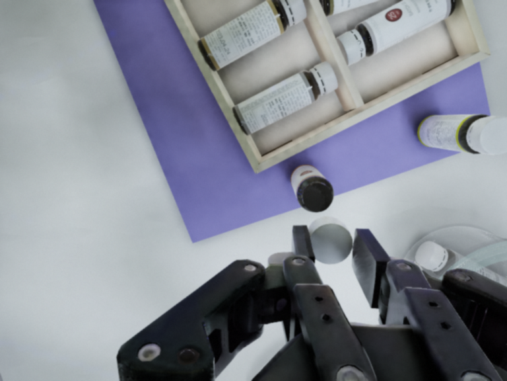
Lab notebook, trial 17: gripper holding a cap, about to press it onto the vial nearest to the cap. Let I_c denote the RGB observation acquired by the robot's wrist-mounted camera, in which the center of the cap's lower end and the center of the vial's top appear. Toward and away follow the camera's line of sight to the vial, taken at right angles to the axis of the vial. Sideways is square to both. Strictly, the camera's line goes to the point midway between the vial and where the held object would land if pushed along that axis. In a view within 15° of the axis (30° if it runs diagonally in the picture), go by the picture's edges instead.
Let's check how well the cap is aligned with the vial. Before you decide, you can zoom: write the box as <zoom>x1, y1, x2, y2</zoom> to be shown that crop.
<zoom>270, 170, 370, 270</zoom>
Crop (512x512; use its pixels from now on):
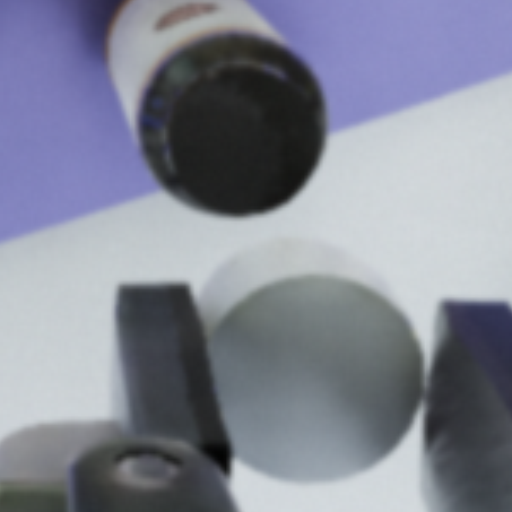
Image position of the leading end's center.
(290, 333)
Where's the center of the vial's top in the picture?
(244, 143)
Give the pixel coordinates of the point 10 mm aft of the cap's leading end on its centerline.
(306, 368)
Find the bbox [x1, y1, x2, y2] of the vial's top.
[169, 70, 320, 216]
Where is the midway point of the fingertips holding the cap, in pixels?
(292, 380)
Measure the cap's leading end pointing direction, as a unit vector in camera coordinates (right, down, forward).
[0.07, -0.20, 0.98]
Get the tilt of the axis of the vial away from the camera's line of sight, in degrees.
16°
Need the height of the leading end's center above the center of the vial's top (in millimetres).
35.0 mm
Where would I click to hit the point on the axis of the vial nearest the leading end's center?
(296, 224)
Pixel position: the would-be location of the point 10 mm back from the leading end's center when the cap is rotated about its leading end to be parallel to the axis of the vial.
(308, 369)
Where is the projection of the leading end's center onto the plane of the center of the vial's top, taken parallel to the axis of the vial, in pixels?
(240, 235)
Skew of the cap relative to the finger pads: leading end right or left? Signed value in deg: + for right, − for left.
1
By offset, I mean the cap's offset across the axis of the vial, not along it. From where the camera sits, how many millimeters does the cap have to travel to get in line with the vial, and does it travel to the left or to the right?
5.9 mm, to the right
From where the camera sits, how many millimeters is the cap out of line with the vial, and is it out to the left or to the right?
5.9 mm, to the left
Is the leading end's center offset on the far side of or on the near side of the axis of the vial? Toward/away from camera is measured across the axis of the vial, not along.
far side
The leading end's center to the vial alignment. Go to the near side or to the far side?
near side
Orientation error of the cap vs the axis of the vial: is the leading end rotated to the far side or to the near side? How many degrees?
far side, 1°
